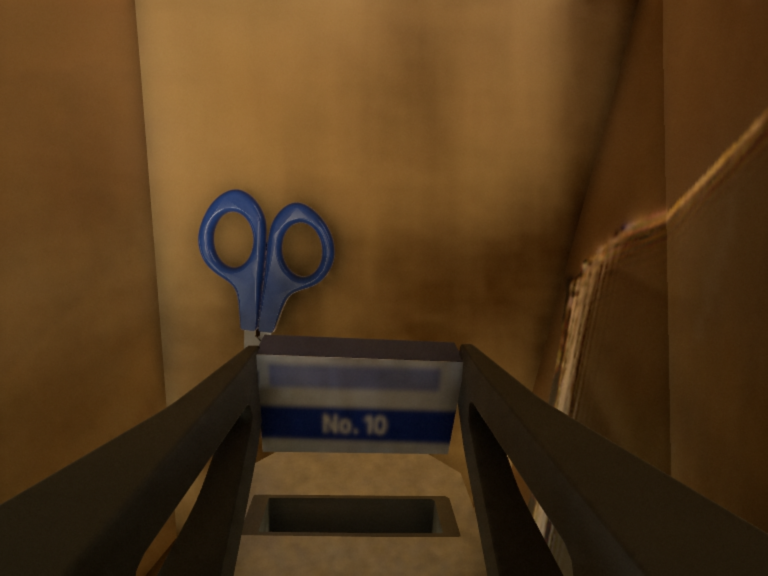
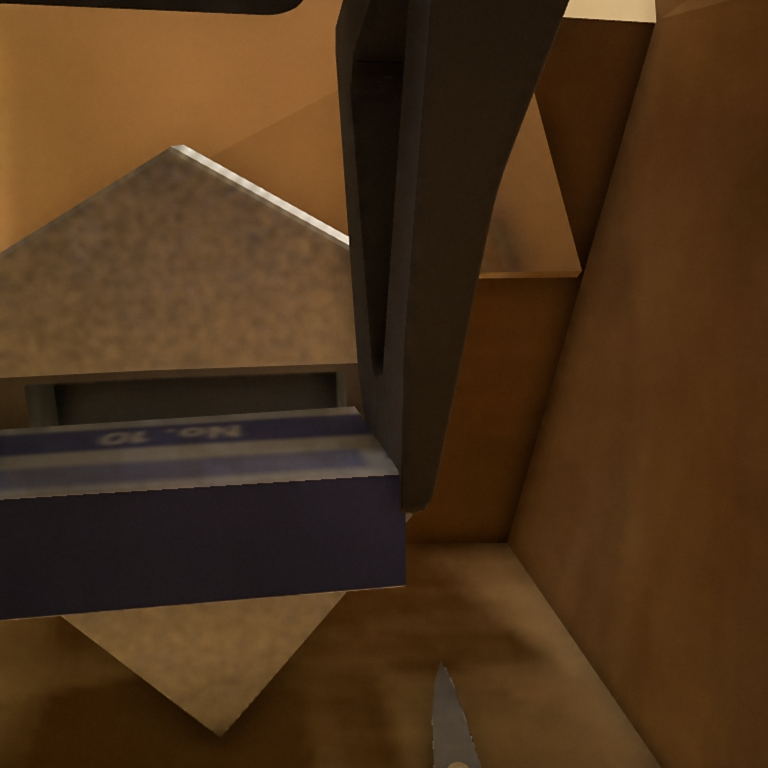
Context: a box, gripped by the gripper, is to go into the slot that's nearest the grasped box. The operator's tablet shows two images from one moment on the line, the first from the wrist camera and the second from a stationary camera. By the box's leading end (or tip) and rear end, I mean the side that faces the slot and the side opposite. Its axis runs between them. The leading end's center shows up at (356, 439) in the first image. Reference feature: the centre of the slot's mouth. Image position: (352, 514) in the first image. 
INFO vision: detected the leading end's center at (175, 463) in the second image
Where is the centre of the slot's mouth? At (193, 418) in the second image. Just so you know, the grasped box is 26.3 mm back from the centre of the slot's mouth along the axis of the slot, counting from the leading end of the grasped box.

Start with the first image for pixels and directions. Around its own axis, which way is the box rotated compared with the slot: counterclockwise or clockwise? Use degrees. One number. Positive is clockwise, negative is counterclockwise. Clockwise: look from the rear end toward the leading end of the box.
0

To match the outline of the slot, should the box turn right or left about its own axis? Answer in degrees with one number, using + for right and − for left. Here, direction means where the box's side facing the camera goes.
0

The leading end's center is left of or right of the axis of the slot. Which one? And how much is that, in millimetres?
0 mm

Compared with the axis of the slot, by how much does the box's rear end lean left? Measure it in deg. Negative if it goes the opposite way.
0

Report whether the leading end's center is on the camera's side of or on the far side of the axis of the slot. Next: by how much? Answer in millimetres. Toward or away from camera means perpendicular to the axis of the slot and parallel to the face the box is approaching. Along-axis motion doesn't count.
3 mm to the camera's side

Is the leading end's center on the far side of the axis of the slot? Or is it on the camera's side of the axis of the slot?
Camera's side

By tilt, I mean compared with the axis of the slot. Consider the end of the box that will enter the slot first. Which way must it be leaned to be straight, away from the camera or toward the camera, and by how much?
Toward the camera, 4°

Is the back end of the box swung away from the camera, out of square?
No
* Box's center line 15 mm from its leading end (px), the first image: (359, 390)
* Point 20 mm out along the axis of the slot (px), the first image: (354, 453)
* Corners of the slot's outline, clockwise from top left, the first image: (268, 497), (434, 498), (442, 533), (257, 532)
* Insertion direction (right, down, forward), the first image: [-0.05, 0.98, 0.20]
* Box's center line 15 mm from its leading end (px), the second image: (162, 506)
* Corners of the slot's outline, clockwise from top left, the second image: (23, 384), (346, 368), (347, 448), (36, 469)
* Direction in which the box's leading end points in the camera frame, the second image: [-0.16, -0.23, 0.96]
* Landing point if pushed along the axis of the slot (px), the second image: (189, 400)
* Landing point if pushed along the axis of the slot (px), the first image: (353, 522)

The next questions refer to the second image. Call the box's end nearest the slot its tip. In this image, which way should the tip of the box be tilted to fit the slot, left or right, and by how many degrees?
Left, 2 degrees

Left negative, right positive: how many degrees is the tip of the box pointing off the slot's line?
2°
